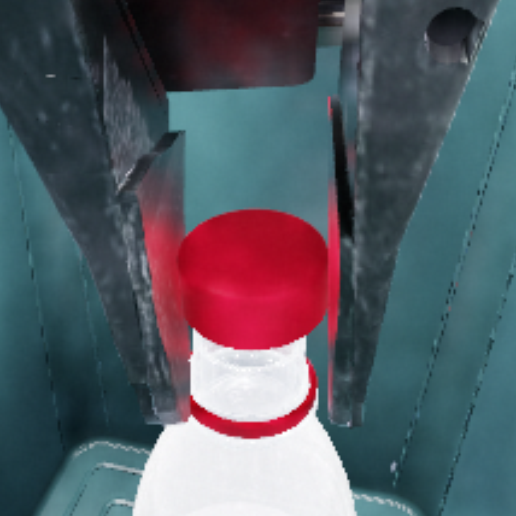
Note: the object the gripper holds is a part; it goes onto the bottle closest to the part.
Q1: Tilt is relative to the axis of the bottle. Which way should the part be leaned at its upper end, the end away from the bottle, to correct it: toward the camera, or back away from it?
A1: Back away from it
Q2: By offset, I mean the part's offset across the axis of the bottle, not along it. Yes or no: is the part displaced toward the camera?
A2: No
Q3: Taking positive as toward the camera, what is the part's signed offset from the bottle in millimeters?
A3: -2.5 mm
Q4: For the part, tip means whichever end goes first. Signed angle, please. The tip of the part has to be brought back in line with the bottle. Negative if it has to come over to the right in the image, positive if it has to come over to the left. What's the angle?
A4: 3.6°
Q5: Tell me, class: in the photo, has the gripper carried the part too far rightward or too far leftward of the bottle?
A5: It has carried it too far rightward.
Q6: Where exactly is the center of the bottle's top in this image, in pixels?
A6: [249, 332]
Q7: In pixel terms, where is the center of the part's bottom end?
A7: [254, 297]
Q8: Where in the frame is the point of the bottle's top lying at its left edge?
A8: [192, 330]
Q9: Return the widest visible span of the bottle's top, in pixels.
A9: 113 px
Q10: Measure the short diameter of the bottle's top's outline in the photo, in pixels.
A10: 73 px
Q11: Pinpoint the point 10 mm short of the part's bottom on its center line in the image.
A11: [252, 261]
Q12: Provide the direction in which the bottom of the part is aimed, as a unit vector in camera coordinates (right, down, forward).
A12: [0.08, 0.81, 0.59]
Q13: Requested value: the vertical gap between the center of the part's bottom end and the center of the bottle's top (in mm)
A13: 7.7 mm
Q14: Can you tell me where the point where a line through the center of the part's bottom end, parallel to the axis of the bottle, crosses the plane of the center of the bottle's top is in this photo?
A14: [253, 325]
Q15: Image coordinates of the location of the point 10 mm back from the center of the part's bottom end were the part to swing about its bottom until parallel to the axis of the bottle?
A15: [255, 258]
